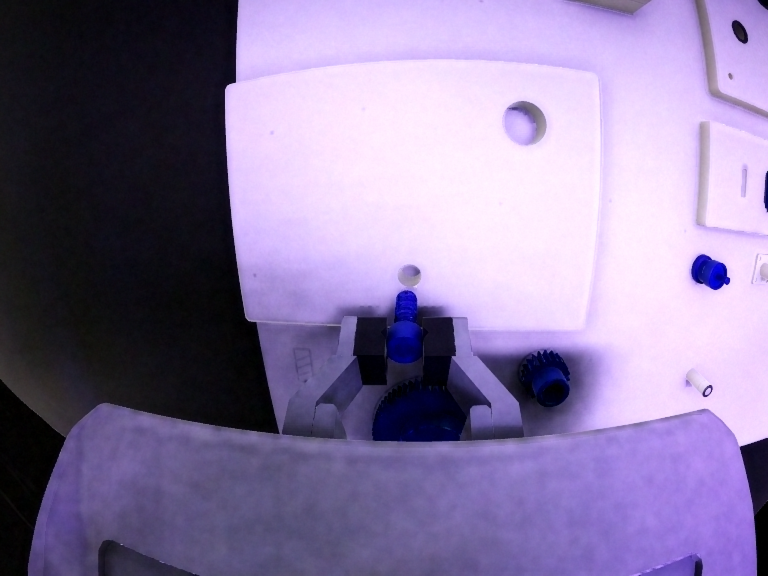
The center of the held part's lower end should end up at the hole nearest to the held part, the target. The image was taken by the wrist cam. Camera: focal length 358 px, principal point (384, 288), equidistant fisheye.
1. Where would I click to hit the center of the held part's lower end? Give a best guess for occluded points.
(406, 298)
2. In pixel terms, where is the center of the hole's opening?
(409, 275)
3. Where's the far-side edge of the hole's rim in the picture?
(407, 286)
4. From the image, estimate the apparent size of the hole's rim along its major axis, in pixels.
23 px
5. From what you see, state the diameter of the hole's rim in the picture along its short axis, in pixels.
22 px
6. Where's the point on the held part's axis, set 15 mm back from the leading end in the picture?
(405, 324)
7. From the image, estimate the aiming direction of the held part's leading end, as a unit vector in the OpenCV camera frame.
[0.07, -0.58, 0.81]
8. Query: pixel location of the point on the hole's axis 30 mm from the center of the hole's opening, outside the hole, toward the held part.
(402, 303)
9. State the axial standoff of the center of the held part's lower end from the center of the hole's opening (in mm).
2.1 mm
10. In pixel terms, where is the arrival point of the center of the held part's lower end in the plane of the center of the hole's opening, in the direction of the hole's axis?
(407, 297)
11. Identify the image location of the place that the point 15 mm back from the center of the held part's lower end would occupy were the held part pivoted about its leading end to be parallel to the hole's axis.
(403, 313)
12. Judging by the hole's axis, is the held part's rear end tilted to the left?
no
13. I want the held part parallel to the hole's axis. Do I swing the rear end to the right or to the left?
left
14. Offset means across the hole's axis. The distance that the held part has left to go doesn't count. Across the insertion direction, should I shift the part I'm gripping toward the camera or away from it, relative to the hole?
I should shift it toward the camera.
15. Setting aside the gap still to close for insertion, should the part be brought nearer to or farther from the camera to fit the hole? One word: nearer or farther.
nearer
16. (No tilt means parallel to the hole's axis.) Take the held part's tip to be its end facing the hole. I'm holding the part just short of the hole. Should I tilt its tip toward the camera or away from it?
Away from the camera.
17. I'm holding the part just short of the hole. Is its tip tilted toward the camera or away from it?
Toward the camera.
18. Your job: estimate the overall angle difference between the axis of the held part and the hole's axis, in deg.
17°
